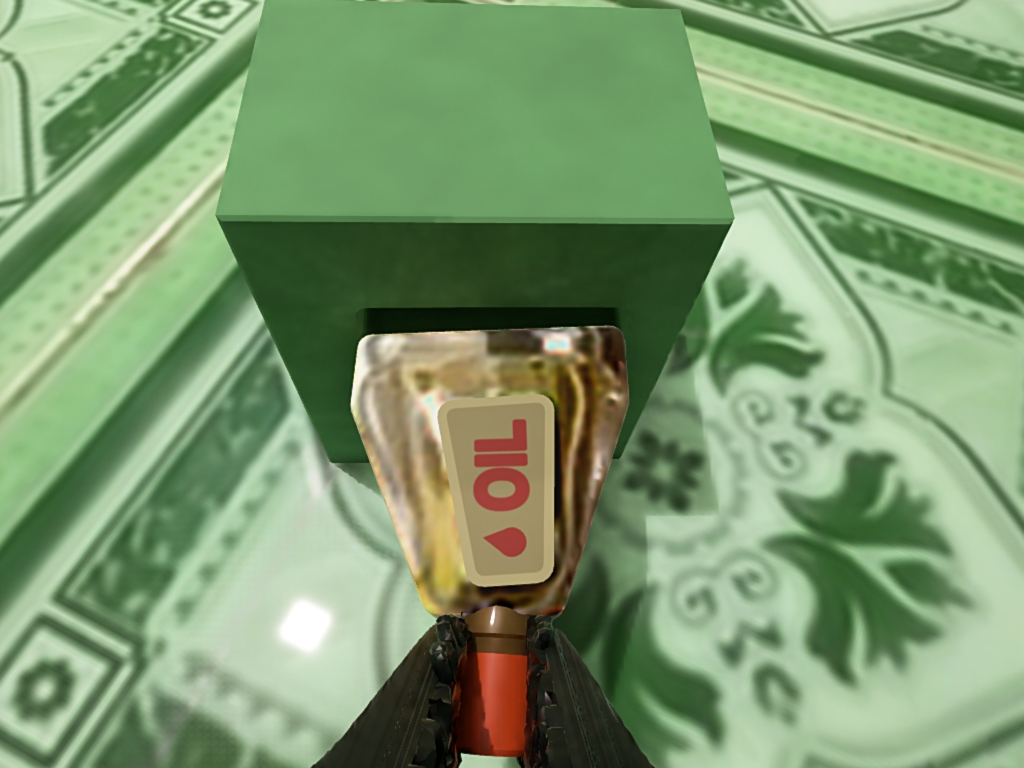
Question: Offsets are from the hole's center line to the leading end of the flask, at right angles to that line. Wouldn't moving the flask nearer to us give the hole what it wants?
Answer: No
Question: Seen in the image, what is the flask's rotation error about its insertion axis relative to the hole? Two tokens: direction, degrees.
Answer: anticlockwise 3
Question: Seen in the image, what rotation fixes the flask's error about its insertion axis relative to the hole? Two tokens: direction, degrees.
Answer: clockwise 3
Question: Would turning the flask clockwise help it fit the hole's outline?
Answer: Yes.
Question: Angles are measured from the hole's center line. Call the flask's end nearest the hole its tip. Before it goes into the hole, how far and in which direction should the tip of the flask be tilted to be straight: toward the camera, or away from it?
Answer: 5° away from the camera
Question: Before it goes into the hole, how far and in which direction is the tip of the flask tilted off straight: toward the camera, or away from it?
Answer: 5° toward the camera
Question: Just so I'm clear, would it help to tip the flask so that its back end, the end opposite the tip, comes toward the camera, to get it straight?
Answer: Yes
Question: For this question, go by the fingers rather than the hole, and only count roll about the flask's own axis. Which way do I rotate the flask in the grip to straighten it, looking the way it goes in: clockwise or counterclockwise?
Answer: clockwise
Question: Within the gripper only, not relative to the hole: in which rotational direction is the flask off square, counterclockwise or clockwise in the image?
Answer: Counterclockwise
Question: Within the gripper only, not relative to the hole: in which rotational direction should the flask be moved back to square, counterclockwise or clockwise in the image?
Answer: Clockwise
